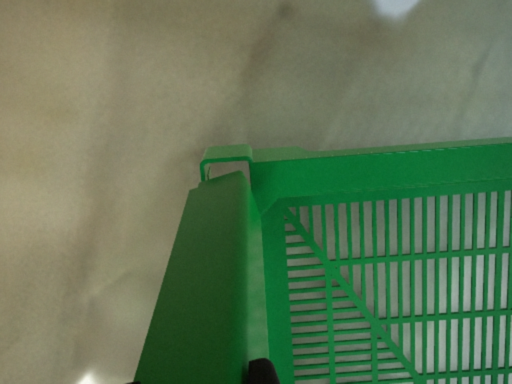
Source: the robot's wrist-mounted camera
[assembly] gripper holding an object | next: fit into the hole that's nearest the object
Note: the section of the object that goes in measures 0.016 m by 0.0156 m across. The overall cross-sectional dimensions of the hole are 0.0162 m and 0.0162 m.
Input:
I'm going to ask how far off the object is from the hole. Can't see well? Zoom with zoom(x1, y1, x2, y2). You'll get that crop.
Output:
zoom(150, 100, 300, 250)
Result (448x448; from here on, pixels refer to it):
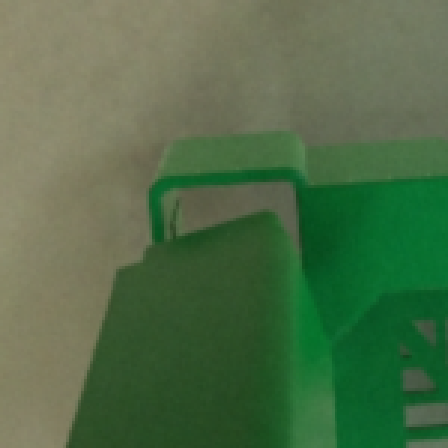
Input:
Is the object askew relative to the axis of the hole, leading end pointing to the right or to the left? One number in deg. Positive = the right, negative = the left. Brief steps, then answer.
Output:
Leading end at [232, 286]
30 mm back along its center line: [222, 387]
If it were straight, that would be at [224, 365]
The difference has a component of 1.9 px to the left
At about 10.07 px/mm, that's 1.9 / 10.07 = 0.2 mm
Its back end leans asin(0.2 / 30) = 0° that way
Final answer: 0
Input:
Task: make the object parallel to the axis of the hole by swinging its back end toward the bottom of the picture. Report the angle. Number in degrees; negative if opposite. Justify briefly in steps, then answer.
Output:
Leading end at [232, 286]
30 mm back along its center line: [222, 387]
If it were straight, that would be at [224, 365]
The difference has a component of 22.0 px toward the bottom of the picture
At about 9.59 px/mm, that's 22.0 / 9.59 = 2.3 mm
Its back end leans asin(2.3 / 30) = 4° that way, so its leading end points toward the top of the picture
Final answer: -4
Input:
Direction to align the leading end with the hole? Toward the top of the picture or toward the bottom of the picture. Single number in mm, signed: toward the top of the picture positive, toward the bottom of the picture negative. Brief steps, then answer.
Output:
Leading end at [232, 286], hole at [233, 250]
Gap along the axis ≈ 7.2 mm
Pushed straight in, it lands at [233, 271]
Its miss has a component of 21.0 px toward the bottom of the picture
Scale that way ≈ 8.09 px/mm
Offset = 21.0 / 8.09 = 2.6 mm
Final answer: 2.6
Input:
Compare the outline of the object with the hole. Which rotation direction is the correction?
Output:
Clockwise
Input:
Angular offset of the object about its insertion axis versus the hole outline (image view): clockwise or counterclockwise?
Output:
counterclockwise
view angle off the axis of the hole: 14°
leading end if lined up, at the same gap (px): [231, 265]
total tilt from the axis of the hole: 4°
